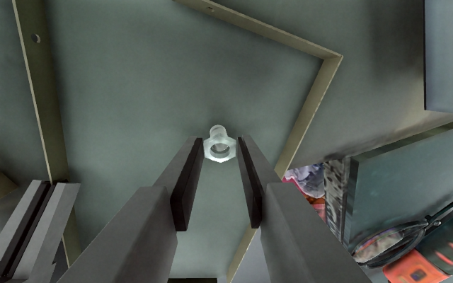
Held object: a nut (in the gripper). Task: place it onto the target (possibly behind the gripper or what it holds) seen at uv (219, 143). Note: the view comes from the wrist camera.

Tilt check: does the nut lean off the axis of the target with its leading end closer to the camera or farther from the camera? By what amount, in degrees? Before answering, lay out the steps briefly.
If it were straight, the nut would be seen about 27° from end-on
It's seen about 42° from end-on
Its tail end leans 42 - 27 = 15° farther from the camera, so its leading end points closer to the camera
Answer: 15° closer
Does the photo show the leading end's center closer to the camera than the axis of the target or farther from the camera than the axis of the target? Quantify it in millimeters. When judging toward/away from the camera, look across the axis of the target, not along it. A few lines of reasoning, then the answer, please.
Leading end at x=220, y=146, target at x=219, y=143
Gap along the axis ≈ 3.2 mm
Pushed straight on, it lands at x=219, y=144
Its miss has a component of 0.9 px farther from the camera
Scale that way ≈ 1.56 px/mm
Offset = 0.9 / 1.56 = 0.6 mm
Answer: 0.6 mm farther
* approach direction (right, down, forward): [-0.11, -0.41, 0.91]
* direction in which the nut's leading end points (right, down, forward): [-0.04, -0.64, 0.77]
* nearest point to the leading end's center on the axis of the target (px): x=220, y=145
